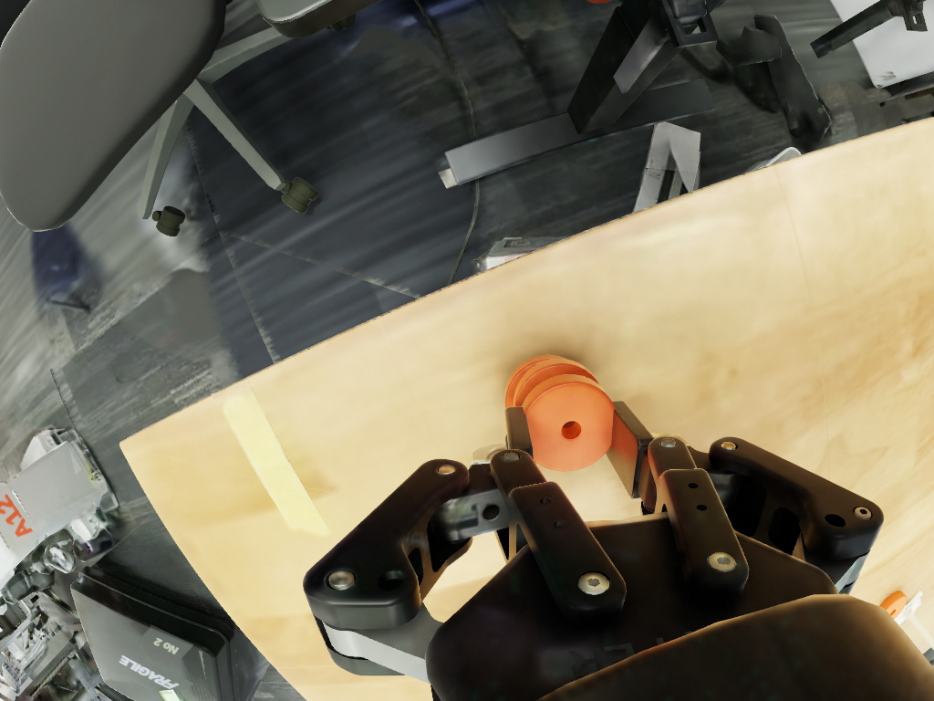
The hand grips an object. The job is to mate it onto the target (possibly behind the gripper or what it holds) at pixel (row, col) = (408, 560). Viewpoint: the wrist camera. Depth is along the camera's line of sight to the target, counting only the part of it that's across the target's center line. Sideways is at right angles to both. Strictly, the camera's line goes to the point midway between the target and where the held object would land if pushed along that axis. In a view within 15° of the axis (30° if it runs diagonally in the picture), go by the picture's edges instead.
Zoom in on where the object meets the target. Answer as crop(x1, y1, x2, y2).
crop(460, 300, 660, 500)
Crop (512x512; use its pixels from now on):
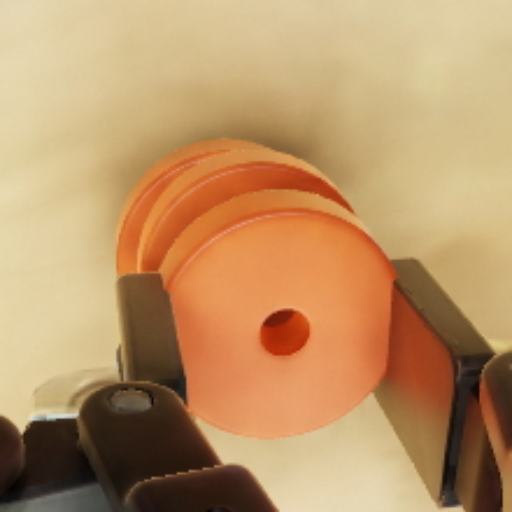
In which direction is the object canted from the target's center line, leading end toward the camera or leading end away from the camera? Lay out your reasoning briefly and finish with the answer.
If it were straight, the object would be seen about 23° from end-on
It's seen about 26° from end-on
Its rear end leans 26 - 23 = 3° away from the camera, so its leading end points toward the camera
=> toward
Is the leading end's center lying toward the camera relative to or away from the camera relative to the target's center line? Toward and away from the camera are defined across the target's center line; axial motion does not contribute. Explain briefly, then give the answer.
Leading end at (270, 302), target at (256, 277)
Gap along the axis ≈ 6.1 mm
Pushed straight on, it lands at (264, 288)
Its miss has a component of 12.8 px away from the camera
Scale that way ≈ 5.91 px/mm
Offset = 12.8 / 5.91 = 2.2 mm
=> away
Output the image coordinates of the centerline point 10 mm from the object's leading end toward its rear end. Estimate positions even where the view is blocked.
(282, 330)
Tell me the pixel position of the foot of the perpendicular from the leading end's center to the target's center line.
(262, 291)
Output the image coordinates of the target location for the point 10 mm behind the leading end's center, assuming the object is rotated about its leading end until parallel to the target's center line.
(280, 327)
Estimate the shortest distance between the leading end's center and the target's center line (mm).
2.2 mm
